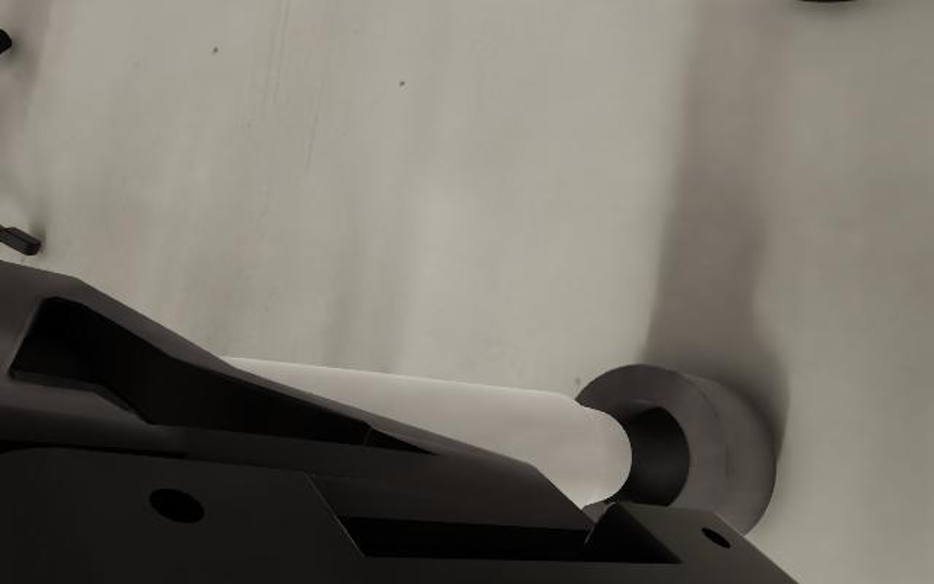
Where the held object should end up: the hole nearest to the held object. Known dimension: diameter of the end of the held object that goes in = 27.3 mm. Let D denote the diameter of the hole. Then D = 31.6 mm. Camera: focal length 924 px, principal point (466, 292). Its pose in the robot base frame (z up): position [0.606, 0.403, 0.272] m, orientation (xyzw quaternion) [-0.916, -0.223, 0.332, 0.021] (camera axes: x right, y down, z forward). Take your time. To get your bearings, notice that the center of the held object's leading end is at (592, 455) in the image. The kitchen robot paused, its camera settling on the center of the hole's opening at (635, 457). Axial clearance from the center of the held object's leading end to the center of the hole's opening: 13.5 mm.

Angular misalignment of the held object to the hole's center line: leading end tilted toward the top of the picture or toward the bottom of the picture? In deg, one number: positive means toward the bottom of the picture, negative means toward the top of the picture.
-3

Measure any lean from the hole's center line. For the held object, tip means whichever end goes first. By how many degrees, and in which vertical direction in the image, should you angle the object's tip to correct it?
3° down

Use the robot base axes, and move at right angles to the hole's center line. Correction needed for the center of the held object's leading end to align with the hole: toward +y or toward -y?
+y

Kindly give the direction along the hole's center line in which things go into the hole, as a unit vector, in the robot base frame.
[0.00, 0.00, -1.00]

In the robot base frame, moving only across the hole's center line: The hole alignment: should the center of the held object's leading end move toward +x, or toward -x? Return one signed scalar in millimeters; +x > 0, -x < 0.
+5.1

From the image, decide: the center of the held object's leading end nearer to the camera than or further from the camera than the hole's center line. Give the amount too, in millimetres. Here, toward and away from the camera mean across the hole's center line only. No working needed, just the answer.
further, 5.8 mm

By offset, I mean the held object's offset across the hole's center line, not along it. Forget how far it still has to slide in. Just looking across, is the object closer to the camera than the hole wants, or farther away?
farther away

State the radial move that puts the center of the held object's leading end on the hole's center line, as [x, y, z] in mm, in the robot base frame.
[5.1, 2.8, 0.0]

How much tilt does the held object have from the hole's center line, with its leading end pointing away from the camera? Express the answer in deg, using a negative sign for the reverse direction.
0
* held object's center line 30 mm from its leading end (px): (531, 456)
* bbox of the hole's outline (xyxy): [585, 400, 689, 517]
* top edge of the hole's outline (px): (639, 400)
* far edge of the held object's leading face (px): (554, 451)
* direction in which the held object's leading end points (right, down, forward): [0.60, 0.13, 0.79]
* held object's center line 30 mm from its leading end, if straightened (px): (531, 449)
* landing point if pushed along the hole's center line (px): (616, 457)
